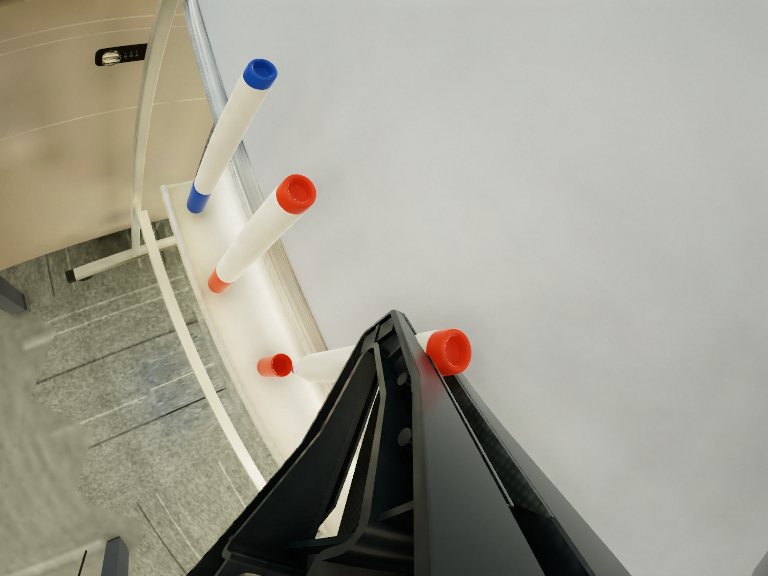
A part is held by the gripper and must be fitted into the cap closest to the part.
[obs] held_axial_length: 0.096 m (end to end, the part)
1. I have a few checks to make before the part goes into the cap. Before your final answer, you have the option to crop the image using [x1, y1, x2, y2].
[240, 320, 340, 420]
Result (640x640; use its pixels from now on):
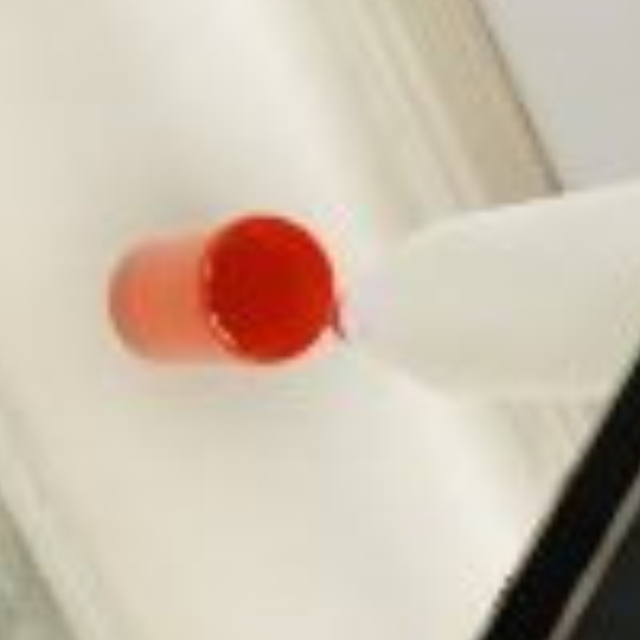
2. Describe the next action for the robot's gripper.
Shift the part 0.25 cm up in the image and 0.35 cm towards the camera. Then push it straight in.
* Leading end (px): x=338, y=318
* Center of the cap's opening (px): x=268, y=288
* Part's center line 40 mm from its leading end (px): x=608, y=293
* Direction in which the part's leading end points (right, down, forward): [-0.58, 0.23, 0.78]
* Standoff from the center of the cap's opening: 0.37 cm
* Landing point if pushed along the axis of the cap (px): x=318, y=320
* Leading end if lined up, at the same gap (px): x=287, y=286
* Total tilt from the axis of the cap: 1 degree
